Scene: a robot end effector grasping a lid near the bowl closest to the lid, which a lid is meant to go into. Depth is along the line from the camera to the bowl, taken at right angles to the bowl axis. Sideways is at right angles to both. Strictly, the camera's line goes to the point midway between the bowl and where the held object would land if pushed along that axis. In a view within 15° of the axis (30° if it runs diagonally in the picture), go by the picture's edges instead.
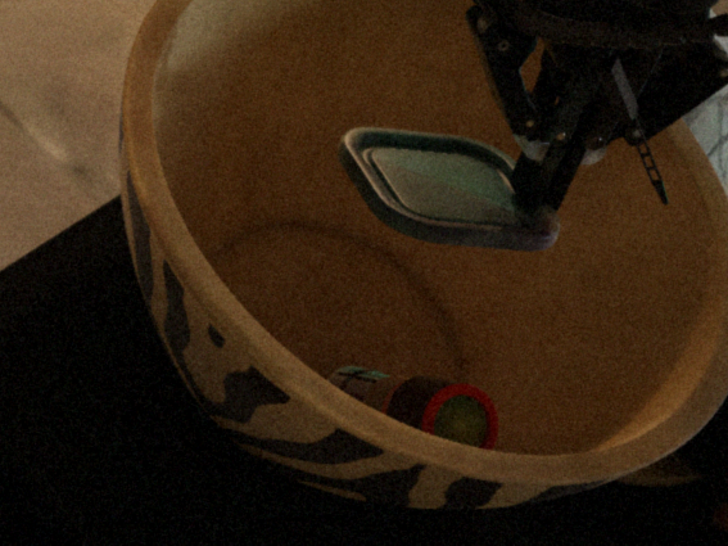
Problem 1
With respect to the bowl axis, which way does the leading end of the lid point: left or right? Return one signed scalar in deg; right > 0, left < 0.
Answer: 15
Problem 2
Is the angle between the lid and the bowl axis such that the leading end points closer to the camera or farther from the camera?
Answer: Closer
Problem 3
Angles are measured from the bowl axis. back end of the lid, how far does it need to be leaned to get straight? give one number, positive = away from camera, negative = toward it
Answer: -17°
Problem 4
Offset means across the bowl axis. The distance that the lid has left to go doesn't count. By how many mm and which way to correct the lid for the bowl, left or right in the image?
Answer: 3 mm left
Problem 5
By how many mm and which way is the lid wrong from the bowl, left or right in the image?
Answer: 3 mm right
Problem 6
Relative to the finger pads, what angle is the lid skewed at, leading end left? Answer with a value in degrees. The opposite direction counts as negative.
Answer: 0
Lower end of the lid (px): (445, 193)
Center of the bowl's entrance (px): (392, 254)
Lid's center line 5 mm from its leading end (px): (448, 184)
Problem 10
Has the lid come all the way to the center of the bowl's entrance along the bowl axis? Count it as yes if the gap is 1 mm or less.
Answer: No
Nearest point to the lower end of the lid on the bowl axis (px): (438, 191)
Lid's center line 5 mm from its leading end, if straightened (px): (449, 187)
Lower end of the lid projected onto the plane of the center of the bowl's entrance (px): (399, 256)
